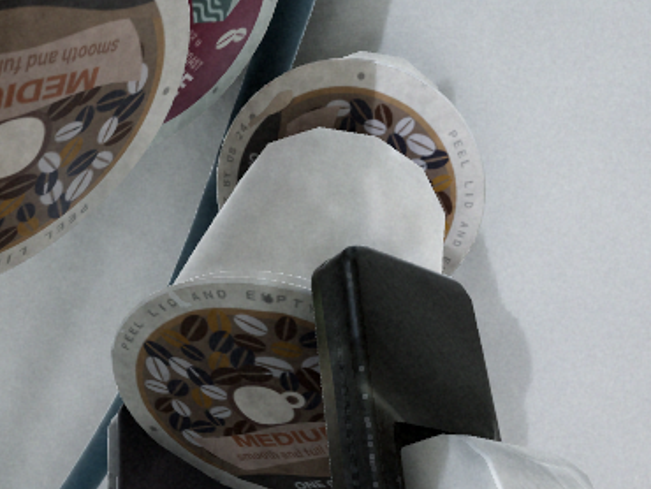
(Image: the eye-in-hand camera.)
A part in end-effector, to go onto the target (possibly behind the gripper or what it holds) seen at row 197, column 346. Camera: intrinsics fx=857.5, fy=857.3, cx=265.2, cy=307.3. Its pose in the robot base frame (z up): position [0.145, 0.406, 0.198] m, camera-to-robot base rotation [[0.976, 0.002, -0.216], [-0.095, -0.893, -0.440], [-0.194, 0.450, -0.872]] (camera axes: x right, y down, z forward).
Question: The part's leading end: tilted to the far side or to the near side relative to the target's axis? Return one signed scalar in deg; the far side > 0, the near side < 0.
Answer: -19
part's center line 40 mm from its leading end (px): [284, 383]
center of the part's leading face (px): [340, 213]
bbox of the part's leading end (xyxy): [242, 126, 442, 288]
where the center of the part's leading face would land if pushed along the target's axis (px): [345, 197]

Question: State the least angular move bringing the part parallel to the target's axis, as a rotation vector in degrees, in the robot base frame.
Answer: [-18, 7, 0]

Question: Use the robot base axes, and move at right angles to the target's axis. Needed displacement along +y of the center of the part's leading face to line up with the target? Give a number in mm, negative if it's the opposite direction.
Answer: 0.0
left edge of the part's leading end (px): [242, 182]

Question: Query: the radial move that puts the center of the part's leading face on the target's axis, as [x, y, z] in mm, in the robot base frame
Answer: [0.1, 0.0, 0.0]
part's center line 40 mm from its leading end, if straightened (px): [305, 316]
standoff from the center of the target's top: 8.5 mm
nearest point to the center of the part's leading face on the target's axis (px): [340, 213]
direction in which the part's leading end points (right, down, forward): [0.26, -0.70, 0.67]
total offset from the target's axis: 0.1 mm
